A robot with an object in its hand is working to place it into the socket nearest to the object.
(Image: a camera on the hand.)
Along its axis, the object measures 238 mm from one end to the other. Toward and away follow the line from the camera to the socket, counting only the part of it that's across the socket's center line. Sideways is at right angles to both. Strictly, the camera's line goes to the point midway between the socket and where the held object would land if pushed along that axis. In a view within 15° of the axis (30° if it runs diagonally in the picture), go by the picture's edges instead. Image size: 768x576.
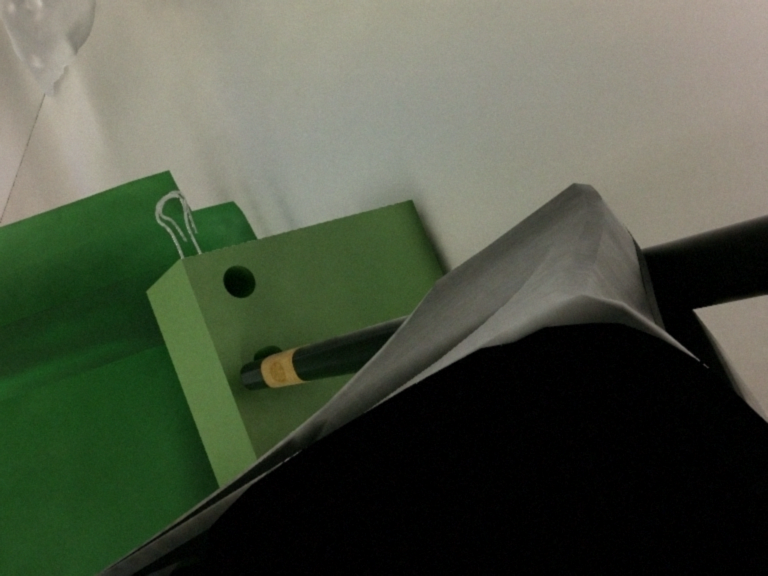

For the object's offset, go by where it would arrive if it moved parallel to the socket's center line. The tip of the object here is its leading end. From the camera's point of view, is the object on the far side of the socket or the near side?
The near side
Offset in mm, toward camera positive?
6.3 mm
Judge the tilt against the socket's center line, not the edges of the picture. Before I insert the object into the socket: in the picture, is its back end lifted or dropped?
Dropped
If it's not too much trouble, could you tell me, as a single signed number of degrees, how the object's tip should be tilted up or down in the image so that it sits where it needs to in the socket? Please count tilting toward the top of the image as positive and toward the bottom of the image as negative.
-4°
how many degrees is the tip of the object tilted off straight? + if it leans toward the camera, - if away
-8°
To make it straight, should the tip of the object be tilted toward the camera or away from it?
The tip should be tilted 8° toward the camera.
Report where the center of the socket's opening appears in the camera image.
[270, 363]
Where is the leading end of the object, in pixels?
[253, 375]
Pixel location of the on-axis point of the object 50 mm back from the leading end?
[334, 356]
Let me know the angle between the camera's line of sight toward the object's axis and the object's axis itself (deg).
17°
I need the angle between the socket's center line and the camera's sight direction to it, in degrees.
26°
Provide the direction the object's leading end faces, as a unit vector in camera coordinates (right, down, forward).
[-0.44, 0.17, 0.88]
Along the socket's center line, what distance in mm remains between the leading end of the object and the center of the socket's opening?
1.7 mm
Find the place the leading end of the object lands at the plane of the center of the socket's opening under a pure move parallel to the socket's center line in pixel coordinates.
[250, 377]
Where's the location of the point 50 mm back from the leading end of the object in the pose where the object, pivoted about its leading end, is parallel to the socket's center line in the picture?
[357, 326]
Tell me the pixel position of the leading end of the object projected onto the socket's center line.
[273, 361]
